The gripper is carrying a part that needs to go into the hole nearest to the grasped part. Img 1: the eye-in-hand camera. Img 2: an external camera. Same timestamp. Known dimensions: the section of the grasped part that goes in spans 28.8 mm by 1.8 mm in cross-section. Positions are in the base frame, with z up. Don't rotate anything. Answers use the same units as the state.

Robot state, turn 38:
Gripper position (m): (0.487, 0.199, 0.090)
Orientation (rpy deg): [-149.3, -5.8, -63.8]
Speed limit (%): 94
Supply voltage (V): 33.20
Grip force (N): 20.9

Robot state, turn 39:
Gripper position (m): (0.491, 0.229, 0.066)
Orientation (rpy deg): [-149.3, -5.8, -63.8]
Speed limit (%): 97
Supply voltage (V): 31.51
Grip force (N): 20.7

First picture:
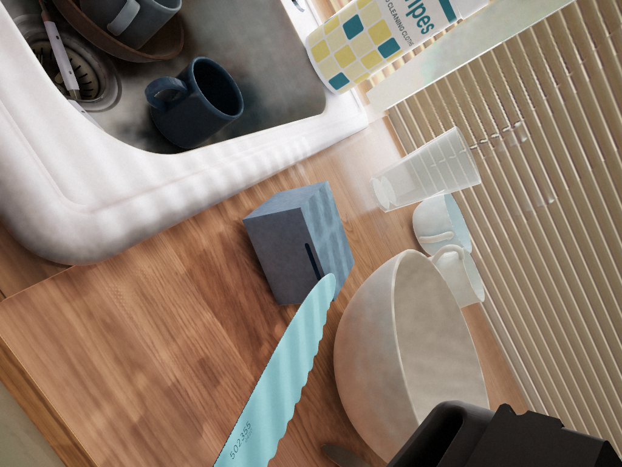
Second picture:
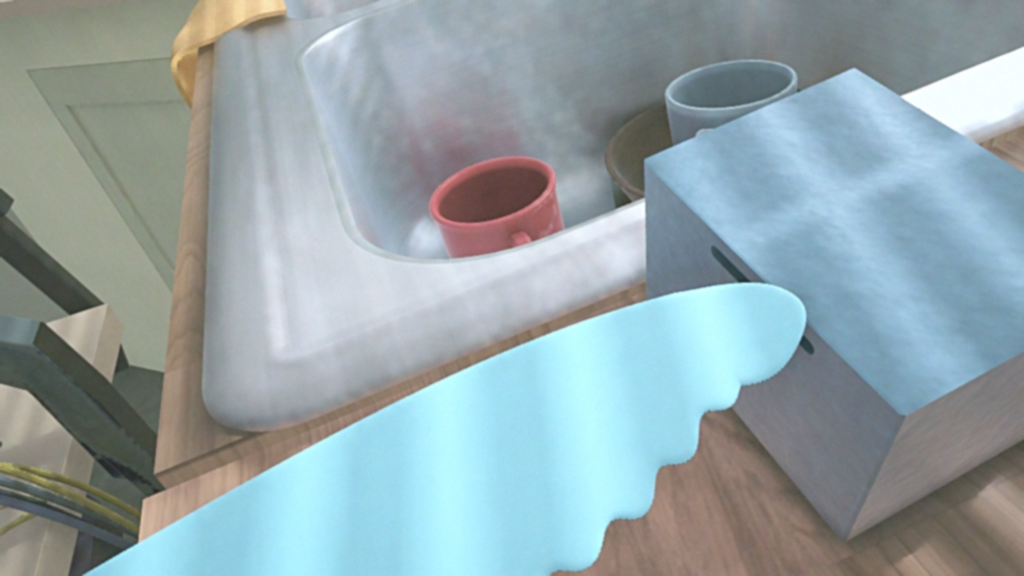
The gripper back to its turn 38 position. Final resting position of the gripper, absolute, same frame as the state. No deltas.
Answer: (0.487, 0.199, 0.090)
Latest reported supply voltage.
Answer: 31.51 V
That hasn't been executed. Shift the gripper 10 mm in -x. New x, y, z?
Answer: (0.481, 0.229, 0.066)
